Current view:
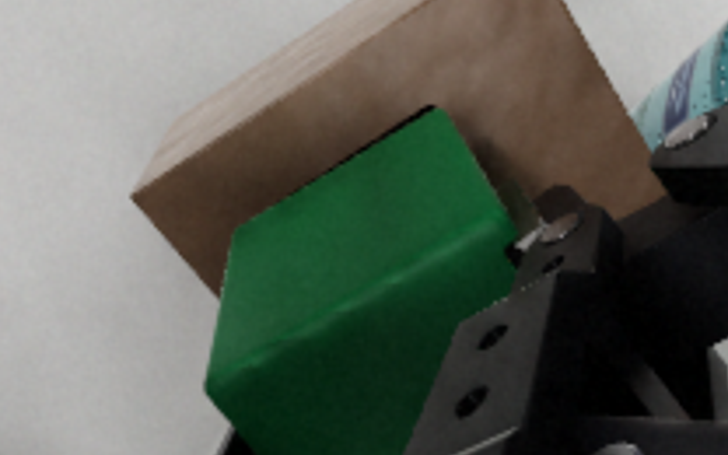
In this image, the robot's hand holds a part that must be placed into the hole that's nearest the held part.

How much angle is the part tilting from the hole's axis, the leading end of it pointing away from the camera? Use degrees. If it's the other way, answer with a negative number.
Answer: -1
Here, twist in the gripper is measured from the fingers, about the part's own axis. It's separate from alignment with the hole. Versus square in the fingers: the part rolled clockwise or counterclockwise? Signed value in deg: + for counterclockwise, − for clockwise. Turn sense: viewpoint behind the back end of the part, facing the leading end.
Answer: -7
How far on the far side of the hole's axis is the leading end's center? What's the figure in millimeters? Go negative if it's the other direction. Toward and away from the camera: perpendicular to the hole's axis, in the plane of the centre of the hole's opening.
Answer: -3.1
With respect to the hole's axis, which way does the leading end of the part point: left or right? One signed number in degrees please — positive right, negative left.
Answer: -1
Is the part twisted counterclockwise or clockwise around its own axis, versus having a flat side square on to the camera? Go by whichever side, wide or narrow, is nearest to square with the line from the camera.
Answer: counterclockwise
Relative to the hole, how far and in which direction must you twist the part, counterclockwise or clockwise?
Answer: Twist it 3° counterclockwise.
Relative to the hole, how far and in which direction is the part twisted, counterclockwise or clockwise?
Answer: It's twisted 3° clockwise.
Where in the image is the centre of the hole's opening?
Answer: (397, 253)
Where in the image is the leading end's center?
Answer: (396, 257)
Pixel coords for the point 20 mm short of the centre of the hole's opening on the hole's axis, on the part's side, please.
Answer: (408, 302)
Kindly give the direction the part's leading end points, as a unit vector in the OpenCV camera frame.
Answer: [-0.13, -0.28, 0.95]
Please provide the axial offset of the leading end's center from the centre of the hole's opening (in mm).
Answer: 7.4 mm
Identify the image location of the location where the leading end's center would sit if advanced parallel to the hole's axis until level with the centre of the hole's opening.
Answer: (393, 241)
